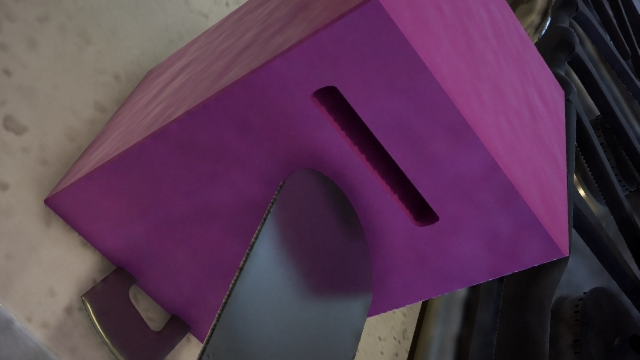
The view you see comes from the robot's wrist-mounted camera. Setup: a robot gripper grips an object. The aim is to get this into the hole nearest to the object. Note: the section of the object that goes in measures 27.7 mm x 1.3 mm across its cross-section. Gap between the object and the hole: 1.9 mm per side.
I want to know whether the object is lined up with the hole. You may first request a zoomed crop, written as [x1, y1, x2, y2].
[140, 0, 490, 350]
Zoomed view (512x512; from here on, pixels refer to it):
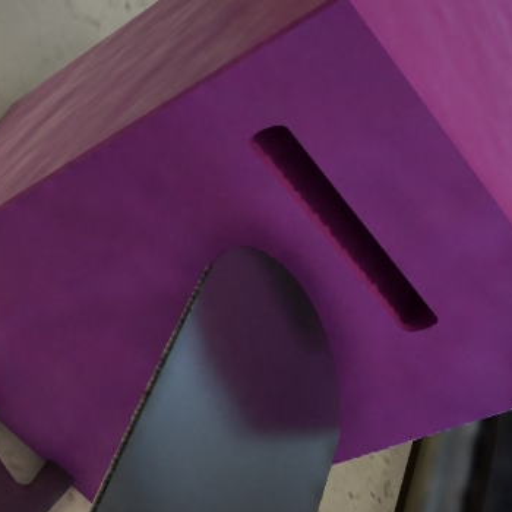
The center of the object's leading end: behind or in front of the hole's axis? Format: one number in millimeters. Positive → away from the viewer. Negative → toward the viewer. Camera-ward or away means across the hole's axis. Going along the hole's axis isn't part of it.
6.0
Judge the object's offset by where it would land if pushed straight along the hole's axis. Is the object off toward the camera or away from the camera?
away from the camera
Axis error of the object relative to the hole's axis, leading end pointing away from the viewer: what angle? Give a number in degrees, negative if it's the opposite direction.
-1
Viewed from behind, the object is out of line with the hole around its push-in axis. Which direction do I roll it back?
Counterclockwise
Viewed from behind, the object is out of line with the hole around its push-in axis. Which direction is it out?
Clockwise
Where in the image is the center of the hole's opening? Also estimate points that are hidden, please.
(347, 235)
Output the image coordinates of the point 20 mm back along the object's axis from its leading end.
(250, 427)
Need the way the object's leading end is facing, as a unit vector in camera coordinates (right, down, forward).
[0.28, -0.64, 0.72]
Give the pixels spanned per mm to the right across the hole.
9.0
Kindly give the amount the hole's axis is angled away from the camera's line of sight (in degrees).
40°
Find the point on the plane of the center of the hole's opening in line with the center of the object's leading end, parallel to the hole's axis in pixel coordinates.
(310, 266)
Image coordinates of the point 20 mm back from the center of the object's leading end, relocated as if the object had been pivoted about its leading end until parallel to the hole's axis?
(258, 427)
